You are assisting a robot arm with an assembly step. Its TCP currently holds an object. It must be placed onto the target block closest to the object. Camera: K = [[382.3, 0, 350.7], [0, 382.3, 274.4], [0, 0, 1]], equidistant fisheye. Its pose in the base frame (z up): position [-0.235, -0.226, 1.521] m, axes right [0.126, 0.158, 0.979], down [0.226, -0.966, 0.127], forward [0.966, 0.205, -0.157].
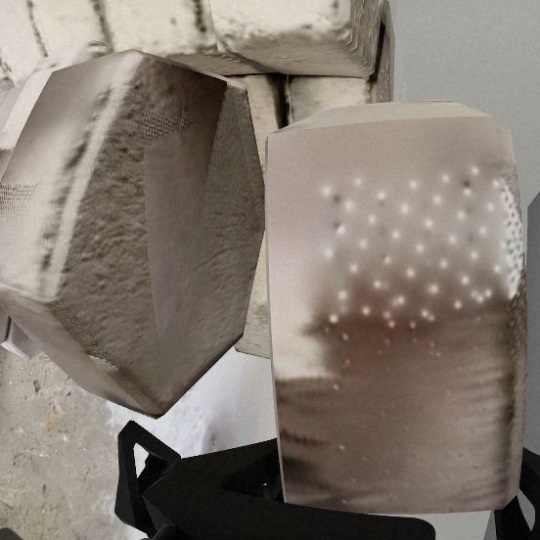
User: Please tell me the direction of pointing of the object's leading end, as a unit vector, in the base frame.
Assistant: [0.04, -0.17, -0.99]
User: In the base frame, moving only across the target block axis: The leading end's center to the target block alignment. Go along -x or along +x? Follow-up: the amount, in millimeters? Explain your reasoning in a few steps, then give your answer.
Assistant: Move toward the bottom of the picture ≈ -31.7 mm, along [0.19, -0.98, 0.00]
Move to the far side ≈ -1.1 mm, along [0.98, 0.19, 0.00]
x: -31.7 × 0.19 + -1.1 × 0.98 = -7.1 mm
So: 7.1 mm -x
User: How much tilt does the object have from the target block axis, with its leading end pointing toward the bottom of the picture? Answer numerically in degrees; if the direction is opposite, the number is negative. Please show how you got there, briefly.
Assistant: Leading end at (335, 308)
50 mm back along its center line: (430, 305)
If it were straight, that would be at (429, 321)
The difference has a component of 16.6 px toward the top of the picture
At about 1.93 px/mm, that's 16.6 / 1.93 = 8.6 mm
Its back end leans asin(8.6 / 50) = 10° that way, so its leading end points toward the bottom of the picture
So: 10
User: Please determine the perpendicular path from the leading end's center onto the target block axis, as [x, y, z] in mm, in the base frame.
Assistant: [-7.2, 30.9, 0.0]
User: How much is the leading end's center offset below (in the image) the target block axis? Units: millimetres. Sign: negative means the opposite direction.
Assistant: 31.7
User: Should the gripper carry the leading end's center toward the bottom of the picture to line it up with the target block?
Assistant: no
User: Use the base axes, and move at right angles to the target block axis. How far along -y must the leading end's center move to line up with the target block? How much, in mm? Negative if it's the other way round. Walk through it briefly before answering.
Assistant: Move toward the bottom of the picture ≈ -31.7 mm, along [0.19, -0.98, 0.00]
Move to the far side ≈ -1.1 mm, along [0.98, 0.19, 0.00]
y: -31.7 × -0.98 + -1.1 × 0.19 = 30.9 mm
So: -30.9
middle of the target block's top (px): (200, 233)
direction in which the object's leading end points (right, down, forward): [-0.99, 0.05, 0.16]
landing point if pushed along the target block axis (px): (194, 286)
